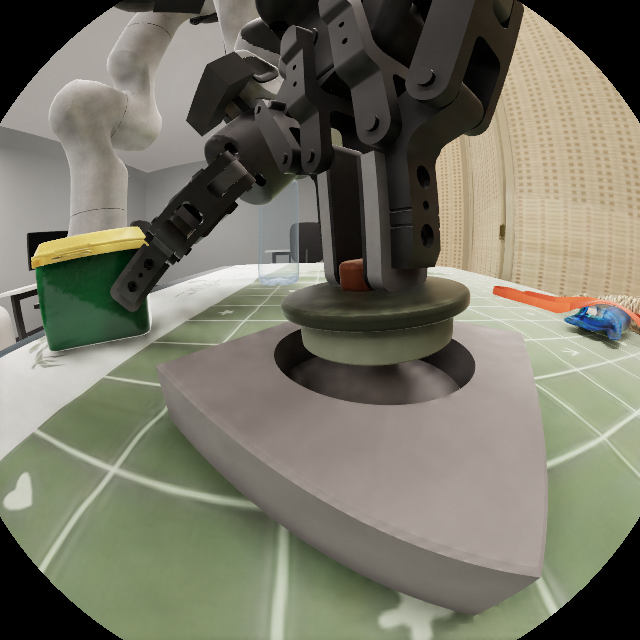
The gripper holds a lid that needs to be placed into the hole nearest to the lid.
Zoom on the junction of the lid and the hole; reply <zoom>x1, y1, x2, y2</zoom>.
<zoom>210, 190, 600, 580</zoom>
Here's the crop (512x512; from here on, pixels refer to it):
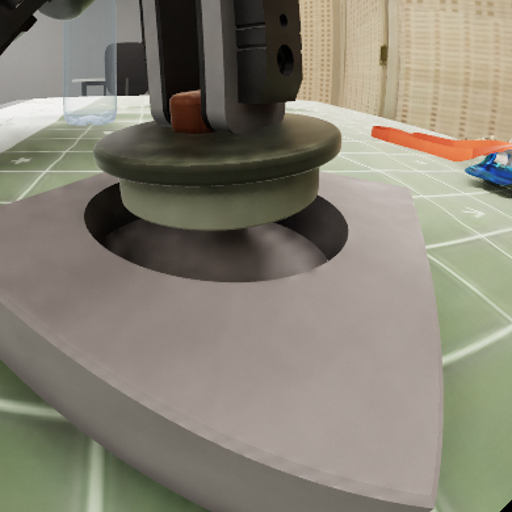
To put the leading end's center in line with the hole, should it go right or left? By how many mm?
0.2 mm left
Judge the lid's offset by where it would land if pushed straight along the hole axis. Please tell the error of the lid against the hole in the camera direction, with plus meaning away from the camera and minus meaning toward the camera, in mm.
+5.3 mm
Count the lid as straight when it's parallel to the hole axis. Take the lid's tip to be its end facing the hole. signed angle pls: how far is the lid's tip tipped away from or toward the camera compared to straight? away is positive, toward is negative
+2°
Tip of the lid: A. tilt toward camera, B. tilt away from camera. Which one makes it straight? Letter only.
A
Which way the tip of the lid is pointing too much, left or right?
It points too much to the right.
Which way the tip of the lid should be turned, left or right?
It should be turned to the left.
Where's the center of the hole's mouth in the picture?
(217, 206)
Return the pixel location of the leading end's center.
(219, 185)
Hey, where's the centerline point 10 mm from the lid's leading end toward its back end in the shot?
(217, 146)
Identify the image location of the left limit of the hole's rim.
(93, 196)
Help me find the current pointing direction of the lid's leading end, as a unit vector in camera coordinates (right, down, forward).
[0.12, 0.95, 0.28]
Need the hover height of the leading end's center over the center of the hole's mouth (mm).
3.6
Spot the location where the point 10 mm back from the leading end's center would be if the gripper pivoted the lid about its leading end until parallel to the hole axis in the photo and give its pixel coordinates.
(222, 146)
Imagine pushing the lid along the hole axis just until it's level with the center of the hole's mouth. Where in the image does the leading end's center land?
(218, 199)
